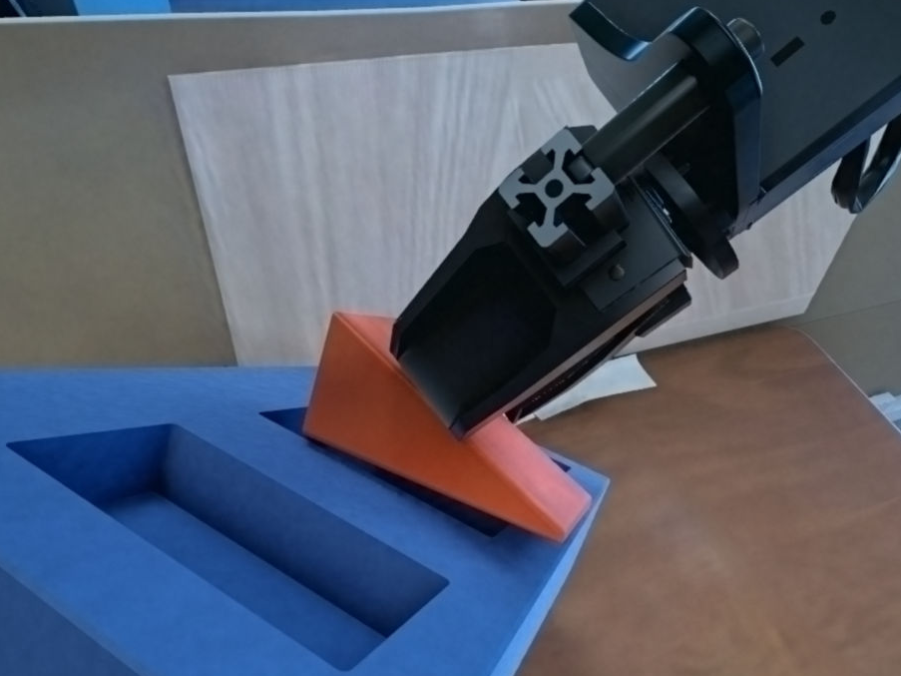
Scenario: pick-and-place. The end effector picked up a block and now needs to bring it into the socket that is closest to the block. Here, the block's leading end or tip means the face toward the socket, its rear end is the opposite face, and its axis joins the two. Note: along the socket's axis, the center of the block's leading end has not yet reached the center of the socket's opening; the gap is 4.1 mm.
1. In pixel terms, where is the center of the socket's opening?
(399, 460)

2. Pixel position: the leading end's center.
(448, 472)

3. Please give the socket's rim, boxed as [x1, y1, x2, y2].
[256, 403, 532, 539]

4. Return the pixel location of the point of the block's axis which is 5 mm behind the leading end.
(454, 450)

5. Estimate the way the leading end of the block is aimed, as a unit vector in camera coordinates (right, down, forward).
[-0.28, 0.95, 0.15]

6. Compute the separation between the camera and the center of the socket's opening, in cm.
14.1 cm

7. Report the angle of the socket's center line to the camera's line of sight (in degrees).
72

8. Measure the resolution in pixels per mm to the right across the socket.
4.4

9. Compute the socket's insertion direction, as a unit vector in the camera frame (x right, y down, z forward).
[-0.35, 0.92, 0.16]

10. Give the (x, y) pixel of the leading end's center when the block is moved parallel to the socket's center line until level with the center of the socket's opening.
(441, 489)

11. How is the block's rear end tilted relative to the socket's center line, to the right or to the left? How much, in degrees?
5° left

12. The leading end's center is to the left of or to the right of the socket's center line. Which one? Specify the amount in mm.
11 mm right

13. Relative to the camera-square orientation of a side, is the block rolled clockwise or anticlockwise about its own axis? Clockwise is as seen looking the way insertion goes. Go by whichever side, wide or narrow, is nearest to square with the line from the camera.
clockwise

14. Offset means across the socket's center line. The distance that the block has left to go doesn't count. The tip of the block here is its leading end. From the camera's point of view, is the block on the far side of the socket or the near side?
The near side

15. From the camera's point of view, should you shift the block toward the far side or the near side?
The far side
